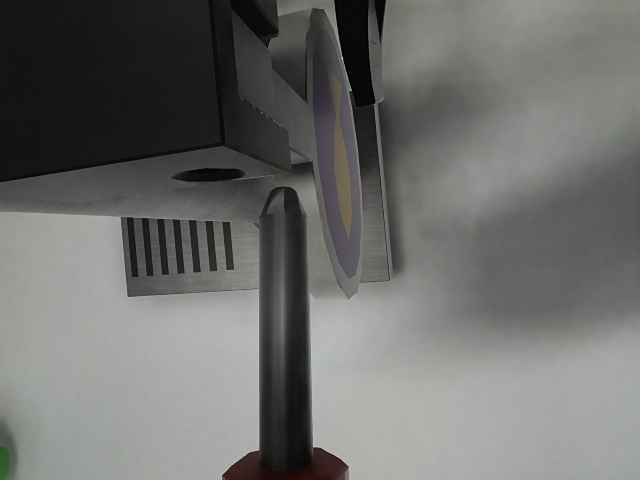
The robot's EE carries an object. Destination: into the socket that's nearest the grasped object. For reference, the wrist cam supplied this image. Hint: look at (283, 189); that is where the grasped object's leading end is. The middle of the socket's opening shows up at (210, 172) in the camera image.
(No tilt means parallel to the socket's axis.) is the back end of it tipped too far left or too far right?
left
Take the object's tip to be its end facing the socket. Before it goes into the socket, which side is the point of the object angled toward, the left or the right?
It's angled toward the right.
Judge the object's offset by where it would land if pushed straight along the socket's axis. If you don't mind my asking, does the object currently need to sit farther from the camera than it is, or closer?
closer
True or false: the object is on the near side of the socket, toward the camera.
False
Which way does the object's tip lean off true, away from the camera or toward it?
Away
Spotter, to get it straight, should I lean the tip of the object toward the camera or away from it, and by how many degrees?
Toward the camera, 9.2°
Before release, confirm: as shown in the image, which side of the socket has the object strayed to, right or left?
Right
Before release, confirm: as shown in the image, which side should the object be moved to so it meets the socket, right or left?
Left
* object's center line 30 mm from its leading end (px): (286, 426)
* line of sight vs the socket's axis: 79.6°
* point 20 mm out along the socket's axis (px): (224, 328)
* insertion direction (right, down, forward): [-0.09, -1.00, 0.00]
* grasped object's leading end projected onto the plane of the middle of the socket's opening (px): (281, 170)
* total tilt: 10.5°
